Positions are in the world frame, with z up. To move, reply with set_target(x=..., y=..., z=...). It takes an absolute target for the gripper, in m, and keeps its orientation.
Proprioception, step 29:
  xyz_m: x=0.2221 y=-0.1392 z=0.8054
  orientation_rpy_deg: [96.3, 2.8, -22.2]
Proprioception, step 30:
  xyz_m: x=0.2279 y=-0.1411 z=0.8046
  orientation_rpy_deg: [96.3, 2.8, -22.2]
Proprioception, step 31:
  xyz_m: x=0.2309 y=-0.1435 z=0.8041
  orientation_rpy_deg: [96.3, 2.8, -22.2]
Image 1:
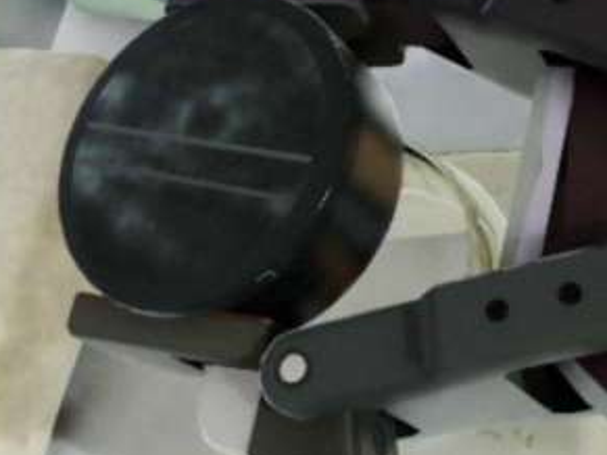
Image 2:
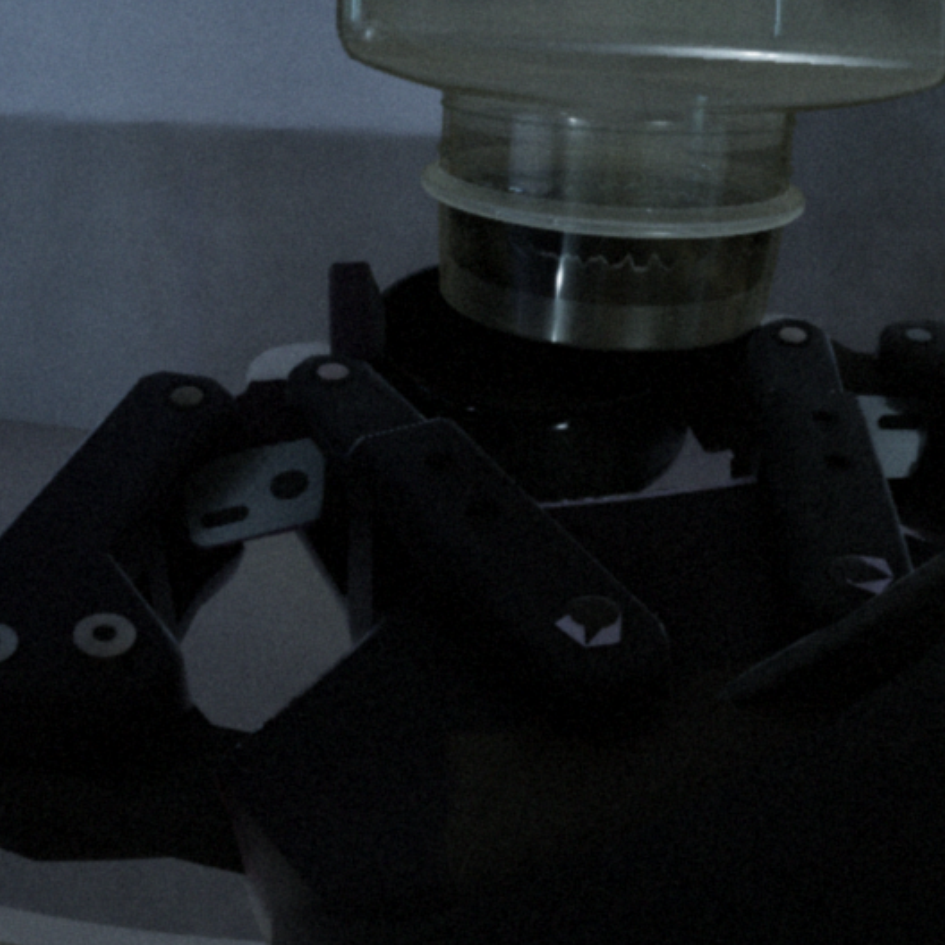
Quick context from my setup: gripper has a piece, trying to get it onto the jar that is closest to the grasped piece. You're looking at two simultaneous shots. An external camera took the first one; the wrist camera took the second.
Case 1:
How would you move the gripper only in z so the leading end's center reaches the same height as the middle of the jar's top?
set_target(x=0.2309, y=-0.1435, z=0.7955)

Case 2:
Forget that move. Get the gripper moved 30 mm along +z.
set_target(x=0.2309, y=-0.1435, z=0.8341)

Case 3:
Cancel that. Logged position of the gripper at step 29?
x=0.2221 y=-0.1392 z=0.8054
